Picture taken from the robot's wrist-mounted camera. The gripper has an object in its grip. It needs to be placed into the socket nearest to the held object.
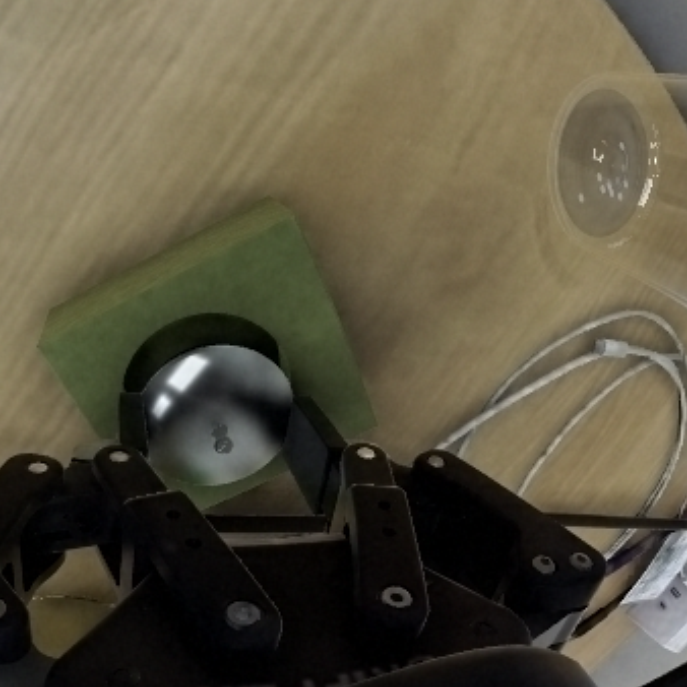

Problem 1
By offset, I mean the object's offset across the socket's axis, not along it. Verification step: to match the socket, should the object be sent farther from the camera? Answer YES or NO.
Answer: NO
